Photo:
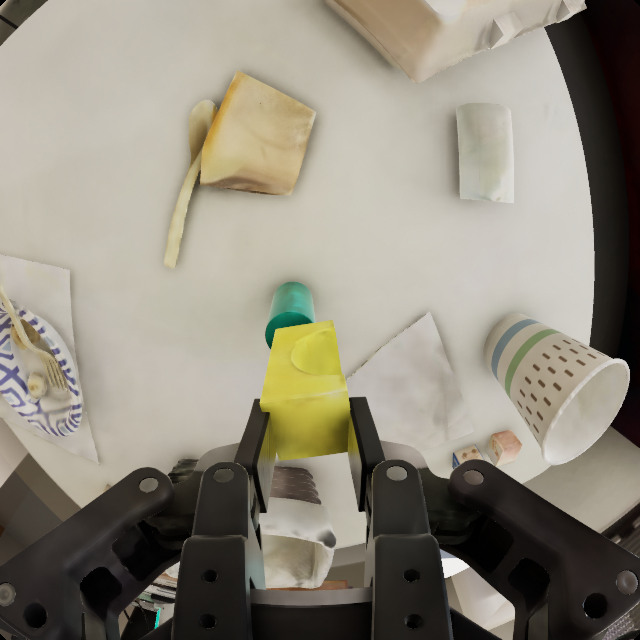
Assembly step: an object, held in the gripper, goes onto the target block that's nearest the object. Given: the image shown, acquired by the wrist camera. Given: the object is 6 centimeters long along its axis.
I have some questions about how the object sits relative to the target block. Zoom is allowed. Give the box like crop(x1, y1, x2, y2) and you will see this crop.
crop(190, 290, 390, 490)
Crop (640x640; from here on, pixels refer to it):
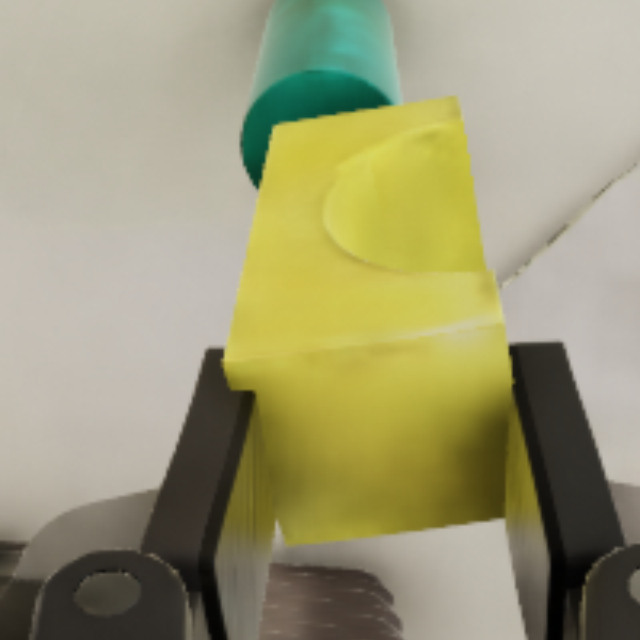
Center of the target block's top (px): (323, 149)
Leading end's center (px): (381, 191)
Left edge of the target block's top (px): (239, 148)
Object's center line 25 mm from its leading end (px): (382, 275)
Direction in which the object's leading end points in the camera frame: [-0.04, -0.38, 0.92]
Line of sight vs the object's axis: 28 degrees
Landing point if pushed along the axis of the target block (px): (379, 165)

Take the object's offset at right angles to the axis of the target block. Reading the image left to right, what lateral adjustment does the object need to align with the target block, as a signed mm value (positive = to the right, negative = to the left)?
-9.5 mm

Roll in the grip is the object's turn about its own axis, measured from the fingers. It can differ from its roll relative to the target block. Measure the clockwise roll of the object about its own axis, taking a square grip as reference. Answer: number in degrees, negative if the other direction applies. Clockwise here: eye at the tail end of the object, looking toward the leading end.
-8

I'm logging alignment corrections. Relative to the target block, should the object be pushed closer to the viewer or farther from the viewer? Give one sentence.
It should be pushed closer to the viewer.

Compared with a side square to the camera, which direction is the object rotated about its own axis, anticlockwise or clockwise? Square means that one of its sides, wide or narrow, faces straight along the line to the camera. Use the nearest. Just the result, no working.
Anticlockwise
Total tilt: 1 degree
